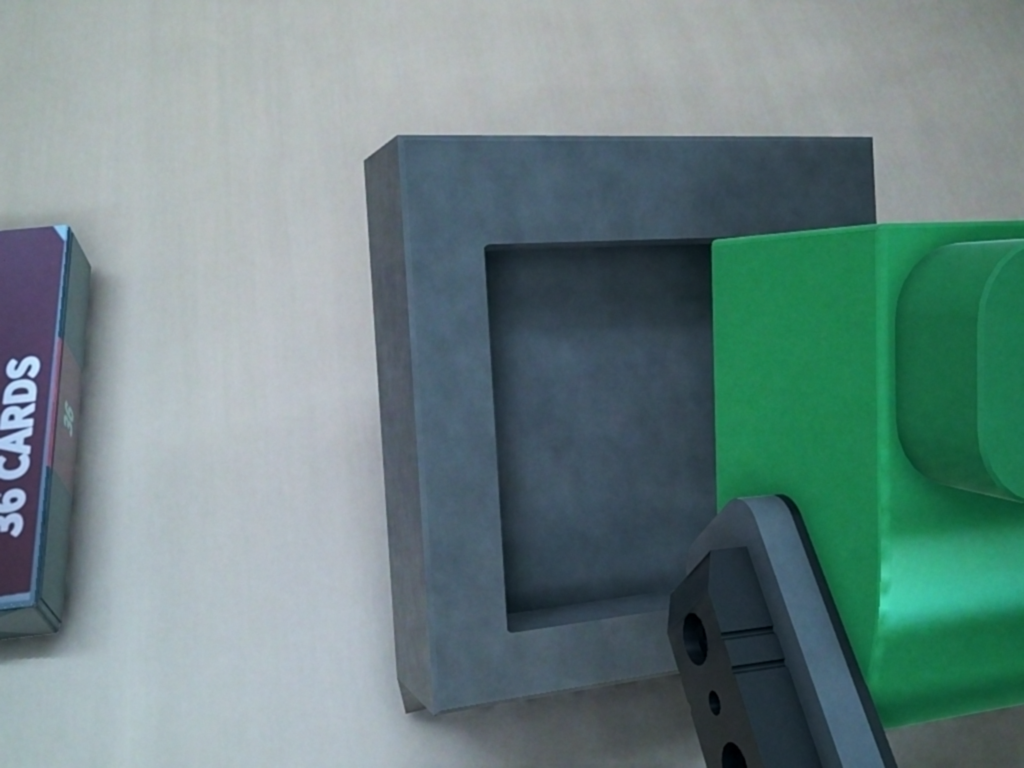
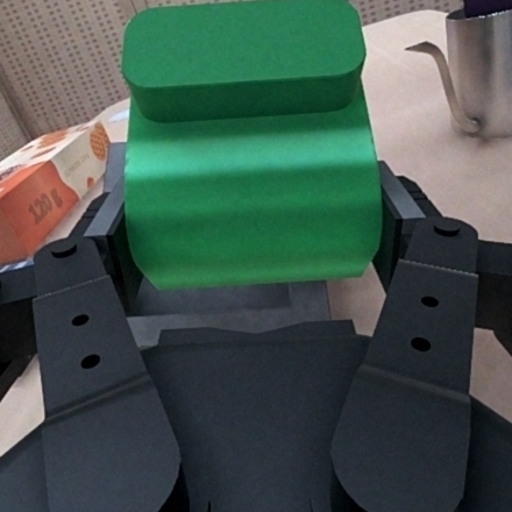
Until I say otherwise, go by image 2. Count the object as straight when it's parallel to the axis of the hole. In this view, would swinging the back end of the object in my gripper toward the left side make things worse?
Yes
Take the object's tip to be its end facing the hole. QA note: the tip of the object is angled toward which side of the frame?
Right
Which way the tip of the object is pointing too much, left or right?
It points too much to the right.
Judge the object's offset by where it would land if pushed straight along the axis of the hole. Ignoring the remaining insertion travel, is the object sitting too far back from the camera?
No.
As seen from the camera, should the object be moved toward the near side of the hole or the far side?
far
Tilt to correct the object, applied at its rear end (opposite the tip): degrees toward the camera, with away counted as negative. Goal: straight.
-3°
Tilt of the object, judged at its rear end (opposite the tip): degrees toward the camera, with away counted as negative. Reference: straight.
3°
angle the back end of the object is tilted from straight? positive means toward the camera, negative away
+3°
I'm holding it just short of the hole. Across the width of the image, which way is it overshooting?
To the right.
